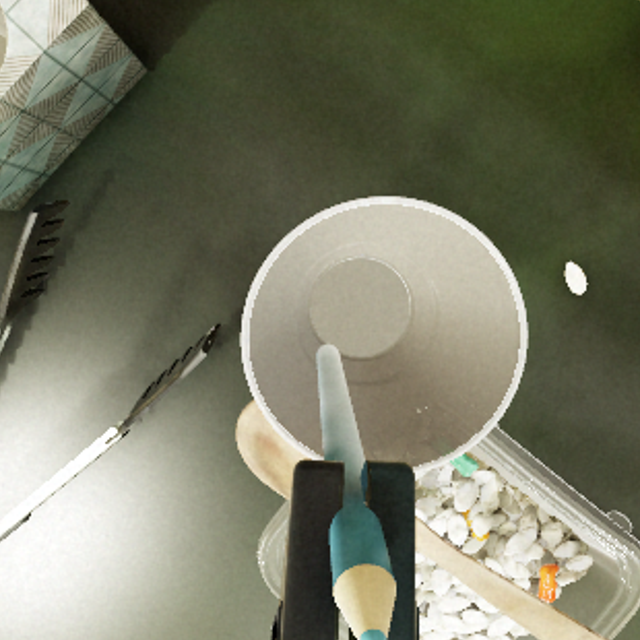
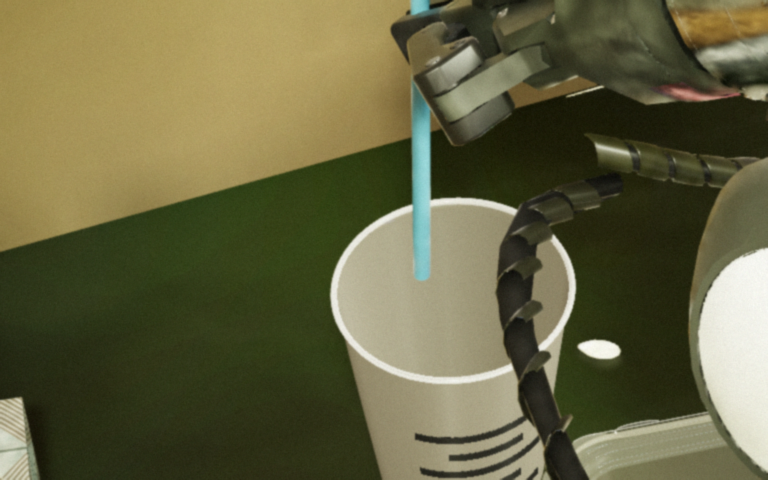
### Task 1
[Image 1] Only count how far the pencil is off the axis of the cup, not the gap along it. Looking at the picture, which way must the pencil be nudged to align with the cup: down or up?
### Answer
Up
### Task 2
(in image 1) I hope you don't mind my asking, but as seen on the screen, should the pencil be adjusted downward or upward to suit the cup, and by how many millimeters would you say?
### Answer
Upward, 1 mm
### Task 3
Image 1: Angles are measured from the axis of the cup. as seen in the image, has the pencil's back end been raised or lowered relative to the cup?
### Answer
it's been lowered.
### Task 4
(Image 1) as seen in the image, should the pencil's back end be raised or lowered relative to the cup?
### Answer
it should be raised.
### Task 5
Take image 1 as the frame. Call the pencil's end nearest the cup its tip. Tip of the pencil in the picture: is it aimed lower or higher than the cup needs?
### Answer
higher
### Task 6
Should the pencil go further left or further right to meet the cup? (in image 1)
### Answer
right
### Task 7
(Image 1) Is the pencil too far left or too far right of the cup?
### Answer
left
